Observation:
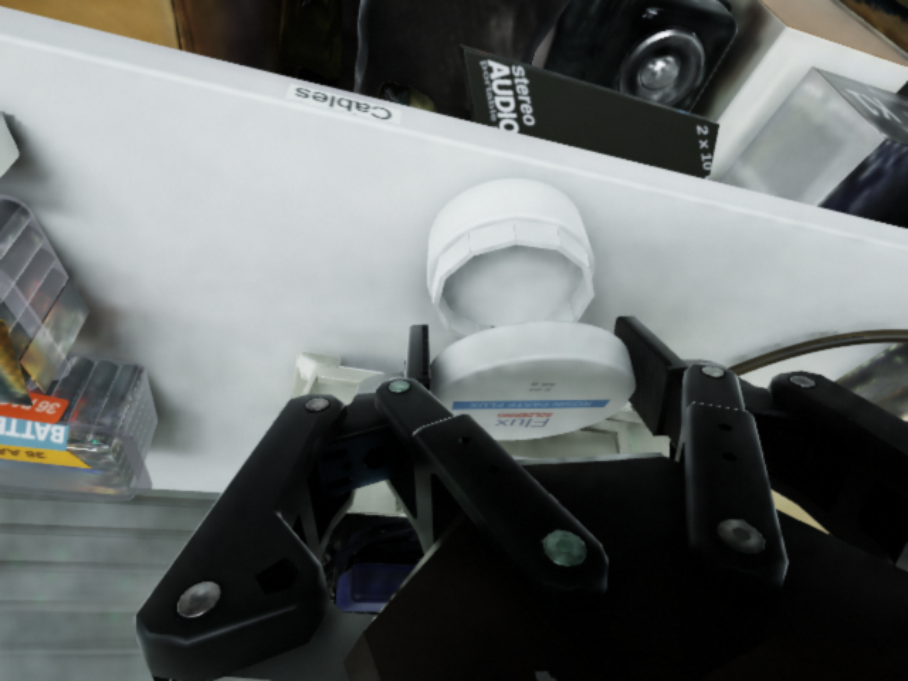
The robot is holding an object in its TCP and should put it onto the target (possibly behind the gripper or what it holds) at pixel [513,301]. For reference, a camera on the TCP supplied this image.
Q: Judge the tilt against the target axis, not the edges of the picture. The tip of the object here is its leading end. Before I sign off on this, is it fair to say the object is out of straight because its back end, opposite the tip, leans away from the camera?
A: Yes
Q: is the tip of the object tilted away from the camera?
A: no
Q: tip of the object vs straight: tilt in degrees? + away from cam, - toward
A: -7°
